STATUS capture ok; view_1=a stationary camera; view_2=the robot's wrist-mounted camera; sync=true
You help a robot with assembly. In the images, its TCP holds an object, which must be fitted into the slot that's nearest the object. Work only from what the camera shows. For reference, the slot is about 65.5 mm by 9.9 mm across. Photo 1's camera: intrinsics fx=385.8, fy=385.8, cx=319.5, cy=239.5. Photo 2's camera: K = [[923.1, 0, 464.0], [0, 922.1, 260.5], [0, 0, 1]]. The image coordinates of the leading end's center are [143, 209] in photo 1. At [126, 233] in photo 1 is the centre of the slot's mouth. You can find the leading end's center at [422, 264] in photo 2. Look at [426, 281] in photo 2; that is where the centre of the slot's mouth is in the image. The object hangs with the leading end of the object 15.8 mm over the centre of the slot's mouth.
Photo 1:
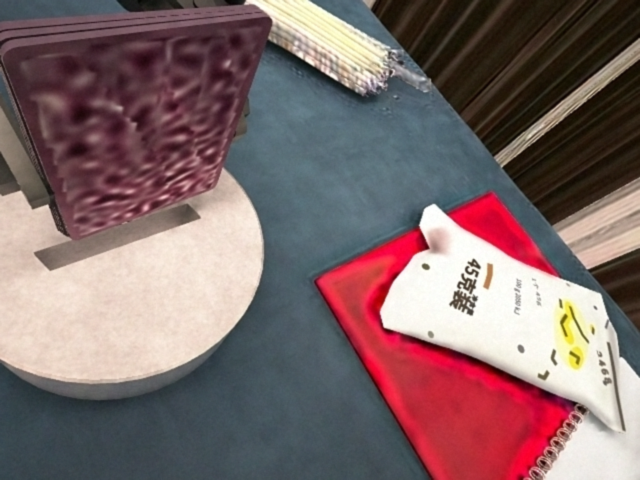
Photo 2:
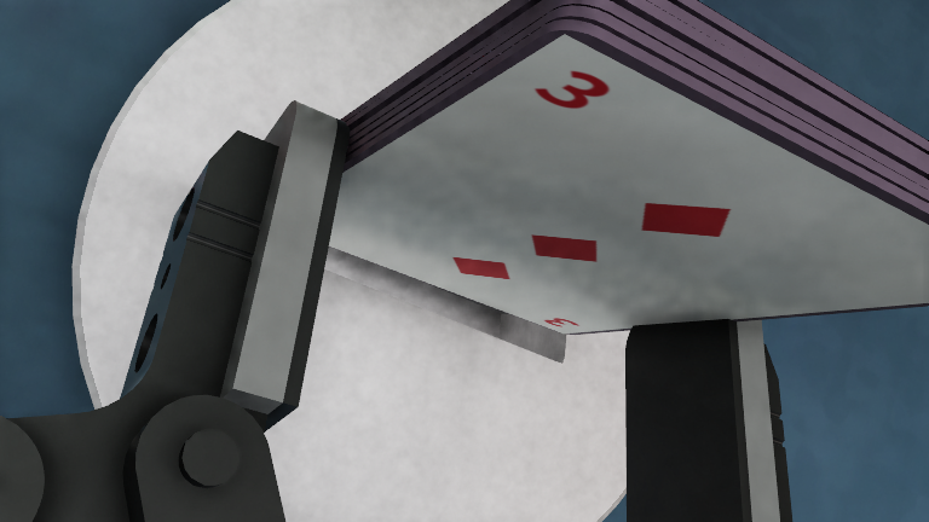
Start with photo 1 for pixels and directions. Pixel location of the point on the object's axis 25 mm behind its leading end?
[145, 178]
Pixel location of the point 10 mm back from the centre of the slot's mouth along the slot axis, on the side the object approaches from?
[126, 221]
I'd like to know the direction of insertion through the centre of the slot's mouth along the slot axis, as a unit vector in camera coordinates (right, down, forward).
[-0.40, 0.46, 0.79]
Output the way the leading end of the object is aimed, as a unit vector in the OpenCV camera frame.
[-0.41, 0.38, 0.83]
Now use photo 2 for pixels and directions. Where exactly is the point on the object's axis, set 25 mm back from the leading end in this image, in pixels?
[493, 245]
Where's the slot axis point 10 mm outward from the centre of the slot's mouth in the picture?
[445, 279]
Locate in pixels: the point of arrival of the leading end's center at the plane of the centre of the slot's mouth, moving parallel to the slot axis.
[393, 268]
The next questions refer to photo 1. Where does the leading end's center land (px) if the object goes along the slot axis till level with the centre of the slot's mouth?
[142, 228]
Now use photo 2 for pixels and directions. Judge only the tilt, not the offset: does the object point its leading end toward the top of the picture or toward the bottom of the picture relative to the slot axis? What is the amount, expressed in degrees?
3° down
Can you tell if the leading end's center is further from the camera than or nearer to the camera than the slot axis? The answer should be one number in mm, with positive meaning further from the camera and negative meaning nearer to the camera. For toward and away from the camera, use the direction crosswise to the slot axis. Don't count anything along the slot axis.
-6.1
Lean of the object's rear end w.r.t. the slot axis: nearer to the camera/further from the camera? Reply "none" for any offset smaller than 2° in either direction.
further
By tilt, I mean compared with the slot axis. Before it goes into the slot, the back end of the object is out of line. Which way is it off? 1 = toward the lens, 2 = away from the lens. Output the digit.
2
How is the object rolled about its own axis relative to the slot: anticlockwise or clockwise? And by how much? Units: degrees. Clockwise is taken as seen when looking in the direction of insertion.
2° anticlockwise
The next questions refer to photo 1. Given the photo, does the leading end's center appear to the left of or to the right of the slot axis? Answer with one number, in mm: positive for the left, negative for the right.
-6.2
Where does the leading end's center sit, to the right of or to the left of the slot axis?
right
